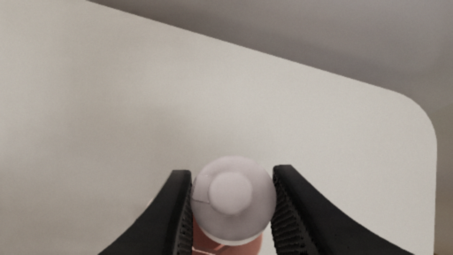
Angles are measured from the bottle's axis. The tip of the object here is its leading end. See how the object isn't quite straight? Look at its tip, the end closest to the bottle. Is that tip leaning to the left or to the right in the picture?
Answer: Right
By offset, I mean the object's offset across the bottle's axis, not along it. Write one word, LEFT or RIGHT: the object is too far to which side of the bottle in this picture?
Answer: RIGHT
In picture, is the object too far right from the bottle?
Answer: Yes
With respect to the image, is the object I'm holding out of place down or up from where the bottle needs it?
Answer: up
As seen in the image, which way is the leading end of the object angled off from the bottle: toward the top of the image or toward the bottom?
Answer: bottom
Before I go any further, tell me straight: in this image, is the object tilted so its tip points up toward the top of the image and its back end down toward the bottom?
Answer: No
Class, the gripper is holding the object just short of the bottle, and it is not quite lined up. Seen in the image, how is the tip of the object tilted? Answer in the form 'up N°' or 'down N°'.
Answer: down 5°
